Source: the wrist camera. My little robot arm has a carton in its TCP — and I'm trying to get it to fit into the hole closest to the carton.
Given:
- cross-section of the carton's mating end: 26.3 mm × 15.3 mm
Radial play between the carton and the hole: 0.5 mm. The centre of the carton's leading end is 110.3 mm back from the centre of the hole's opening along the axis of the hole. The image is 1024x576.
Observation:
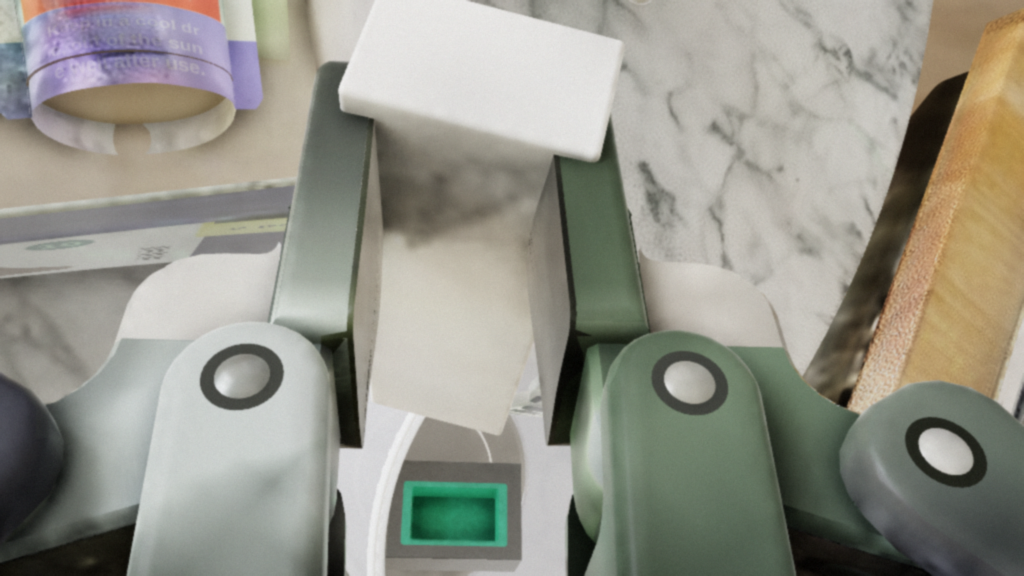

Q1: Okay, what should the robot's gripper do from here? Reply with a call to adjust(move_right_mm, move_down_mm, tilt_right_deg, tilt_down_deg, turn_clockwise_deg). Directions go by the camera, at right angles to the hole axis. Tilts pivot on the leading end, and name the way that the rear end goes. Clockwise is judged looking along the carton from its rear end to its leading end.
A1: adjust(7.4, -0.3, 0, -2, -13)
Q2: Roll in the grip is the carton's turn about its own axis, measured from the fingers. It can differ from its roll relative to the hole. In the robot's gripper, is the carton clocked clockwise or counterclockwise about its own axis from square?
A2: Clockwise
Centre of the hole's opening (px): (455, 513)
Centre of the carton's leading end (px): (445, 384)
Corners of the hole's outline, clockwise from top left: (412, 486), (498, 488), (498, 541), (409, 539)
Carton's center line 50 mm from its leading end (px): (459, 270)
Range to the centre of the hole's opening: 28.0 cm
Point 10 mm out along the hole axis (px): (456, 505)
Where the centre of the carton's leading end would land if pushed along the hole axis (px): (431, 513)
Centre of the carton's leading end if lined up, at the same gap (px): (482, 384)
